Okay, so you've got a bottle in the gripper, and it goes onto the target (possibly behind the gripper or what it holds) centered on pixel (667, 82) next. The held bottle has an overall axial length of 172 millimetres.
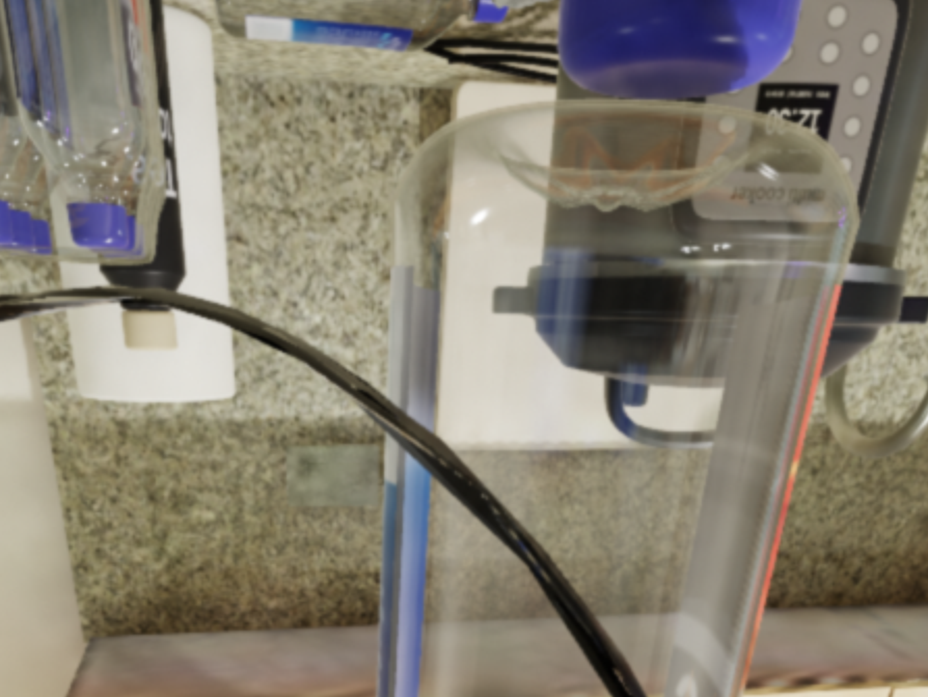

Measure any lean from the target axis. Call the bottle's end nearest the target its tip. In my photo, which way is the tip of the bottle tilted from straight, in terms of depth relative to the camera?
Away from the camera

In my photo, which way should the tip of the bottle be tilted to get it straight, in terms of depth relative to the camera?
Toward the camera

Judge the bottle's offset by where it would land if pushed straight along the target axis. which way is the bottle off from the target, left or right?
left

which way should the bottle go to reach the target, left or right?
right

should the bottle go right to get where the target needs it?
yes
